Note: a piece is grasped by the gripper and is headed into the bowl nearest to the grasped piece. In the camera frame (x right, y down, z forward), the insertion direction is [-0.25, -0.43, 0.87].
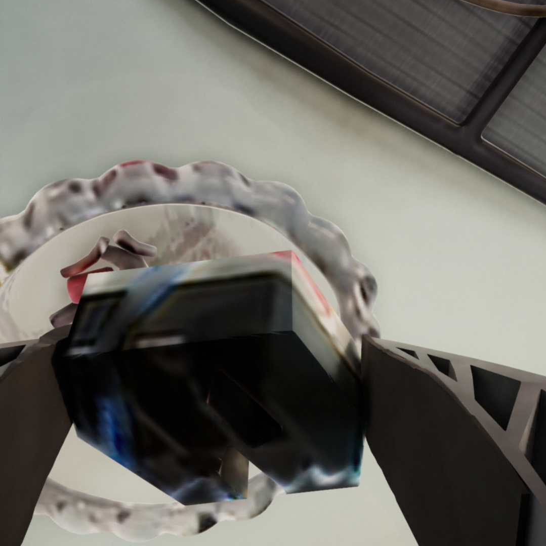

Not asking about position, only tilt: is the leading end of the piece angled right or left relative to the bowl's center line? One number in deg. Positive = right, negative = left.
9

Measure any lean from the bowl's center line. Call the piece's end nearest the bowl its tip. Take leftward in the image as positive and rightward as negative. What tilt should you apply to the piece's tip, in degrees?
9°

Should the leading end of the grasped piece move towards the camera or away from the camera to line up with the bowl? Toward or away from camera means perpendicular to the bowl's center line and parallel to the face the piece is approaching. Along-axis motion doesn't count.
Away

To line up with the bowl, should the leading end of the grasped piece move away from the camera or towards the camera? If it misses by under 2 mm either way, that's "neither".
Away

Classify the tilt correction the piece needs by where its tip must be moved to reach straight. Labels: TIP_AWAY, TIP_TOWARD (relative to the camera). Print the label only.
TIP_AWAY

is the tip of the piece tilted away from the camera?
no

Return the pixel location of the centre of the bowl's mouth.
(173, 380)

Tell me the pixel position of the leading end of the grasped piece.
(232, 352)

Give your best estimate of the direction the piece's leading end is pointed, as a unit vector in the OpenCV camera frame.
[-0.09, -0.66, 0.75]

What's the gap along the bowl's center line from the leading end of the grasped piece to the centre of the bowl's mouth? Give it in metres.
0.0103 m

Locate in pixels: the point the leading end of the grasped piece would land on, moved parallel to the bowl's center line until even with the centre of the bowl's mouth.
(225, 321)

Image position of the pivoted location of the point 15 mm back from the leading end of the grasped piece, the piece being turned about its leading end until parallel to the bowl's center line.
(244, 407)

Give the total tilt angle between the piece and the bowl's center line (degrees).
17°
